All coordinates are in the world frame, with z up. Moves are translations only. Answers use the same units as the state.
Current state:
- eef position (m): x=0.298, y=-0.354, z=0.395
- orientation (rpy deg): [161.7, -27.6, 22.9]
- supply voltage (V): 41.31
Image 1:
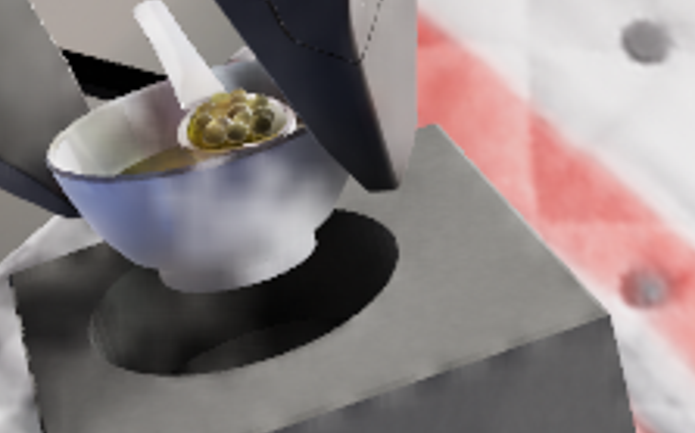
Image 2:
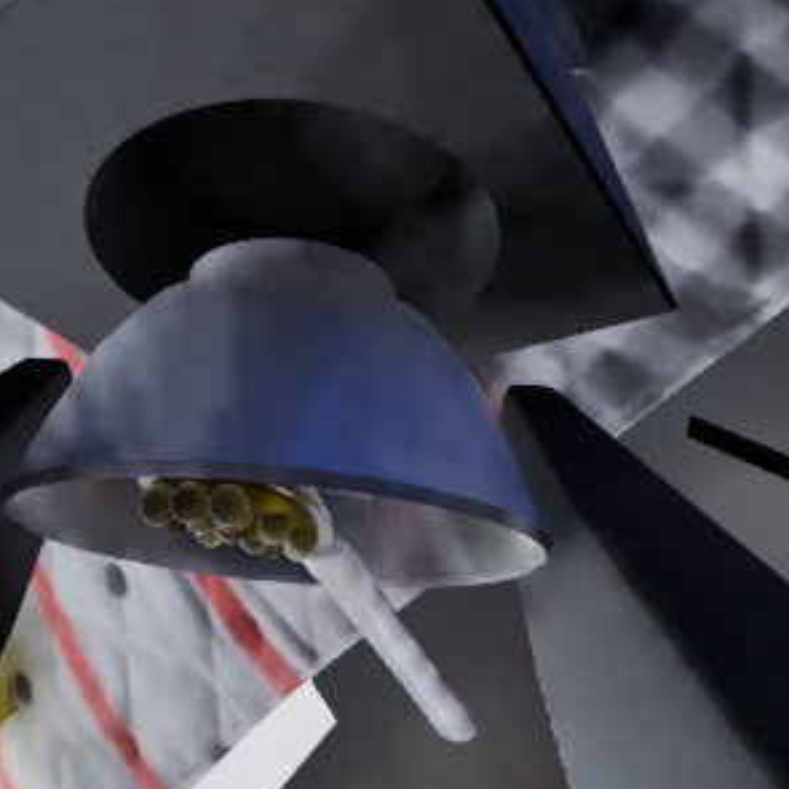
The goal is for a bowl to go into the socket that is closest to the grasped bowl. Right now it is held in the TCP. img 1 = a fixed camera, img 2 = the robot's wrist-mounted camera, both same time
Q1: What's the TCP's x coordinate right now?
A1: 0.298 m
